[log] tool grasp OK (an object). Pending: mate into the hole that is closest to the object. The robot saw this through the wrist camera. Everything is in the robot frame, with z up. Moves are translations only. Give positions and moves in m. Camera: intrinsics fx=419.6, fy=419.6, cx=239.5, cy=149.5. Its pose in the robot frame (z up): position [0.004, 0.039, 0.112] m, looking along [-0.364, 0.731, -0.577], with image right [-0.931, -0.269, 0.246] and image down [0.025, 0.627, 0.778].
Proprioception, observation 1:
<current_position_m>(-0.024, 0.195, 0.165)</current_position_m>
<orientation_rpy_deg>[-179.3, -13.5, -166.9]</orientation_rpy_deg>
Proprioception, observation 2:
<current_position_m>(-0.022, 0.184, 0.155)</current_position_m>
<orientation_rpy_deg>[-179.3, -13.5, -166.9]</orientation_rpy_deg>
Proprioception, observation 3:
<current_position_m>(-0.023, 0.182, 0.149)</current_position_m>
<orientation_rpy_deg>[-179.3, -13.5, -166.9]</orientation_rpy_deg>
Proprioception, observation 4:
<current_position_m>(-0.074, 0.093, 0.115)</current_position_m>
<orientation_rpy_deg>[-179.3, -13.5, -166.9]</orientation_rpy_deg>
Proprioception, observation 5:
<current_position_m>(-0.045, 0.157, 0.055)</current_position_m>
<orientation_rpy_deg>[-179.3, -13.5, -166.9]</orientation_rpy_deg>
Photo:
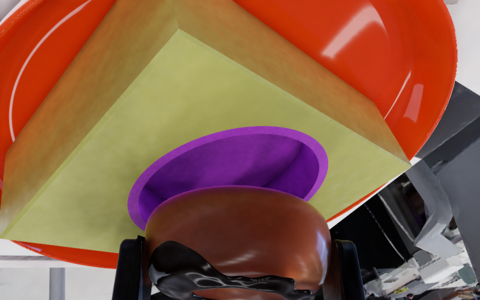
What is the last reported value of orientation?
[-179.3, -13.5, -166.9]
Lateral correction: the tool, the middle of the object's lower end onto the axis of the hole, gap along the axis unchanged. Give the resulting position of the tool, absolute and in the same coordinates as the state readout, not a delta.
(-0.044, 0.155, 0.055)
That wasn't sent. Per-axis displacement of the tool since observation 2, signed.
(-0.023, -0.027, -0.100)
